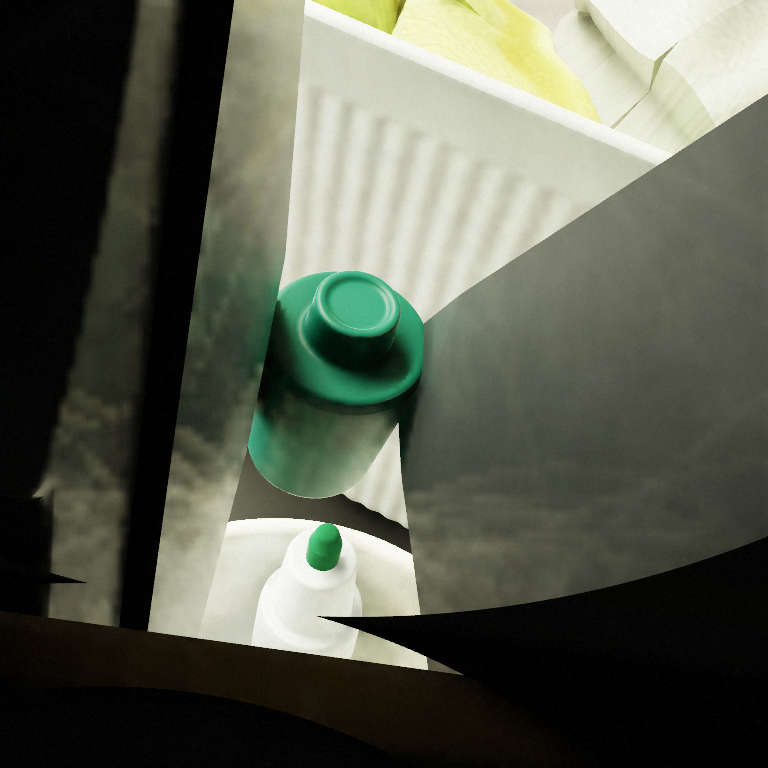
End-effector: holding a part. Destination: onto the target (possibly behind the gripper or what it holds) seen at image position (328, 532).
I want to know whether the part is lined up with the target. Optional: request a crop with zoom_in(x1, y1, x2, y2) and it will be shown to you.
zoom_in(100, 250, 490, 640)
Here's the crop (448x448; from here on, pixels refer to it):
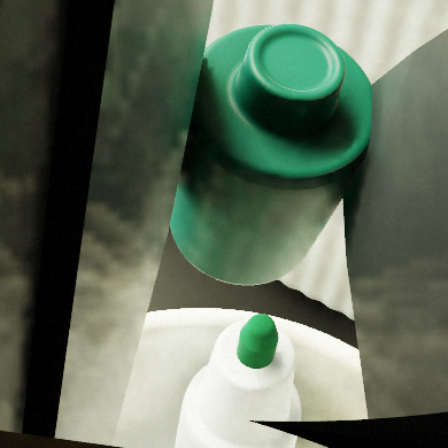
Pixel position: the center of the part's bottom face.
(242, 222)
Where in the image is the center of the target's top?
(262, 324)
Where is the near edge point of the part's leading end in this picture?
(226, 285)
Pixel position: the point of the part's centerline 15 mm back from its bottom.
(265, 147)
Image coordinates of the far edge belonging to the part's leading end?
(257, 164)
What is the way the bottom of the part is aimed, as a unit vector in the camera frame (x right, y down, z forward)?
[-0.22, 0.57, 0.79]
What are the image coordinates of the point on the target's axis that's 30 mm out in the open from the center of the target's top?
(297, 194)
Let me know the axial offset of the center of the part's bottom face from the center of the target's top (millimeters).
19.5
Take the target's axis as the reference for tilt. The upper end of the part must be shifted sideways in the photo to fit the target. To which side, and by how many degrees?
Left, 3.1°
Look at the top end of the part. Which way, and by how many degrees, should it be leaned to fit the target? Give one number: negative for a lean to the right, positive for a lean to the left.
+3.1°
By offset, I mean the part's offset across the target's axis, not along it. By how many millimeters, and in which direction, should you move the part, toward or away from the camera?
1.9 mm toward the camera
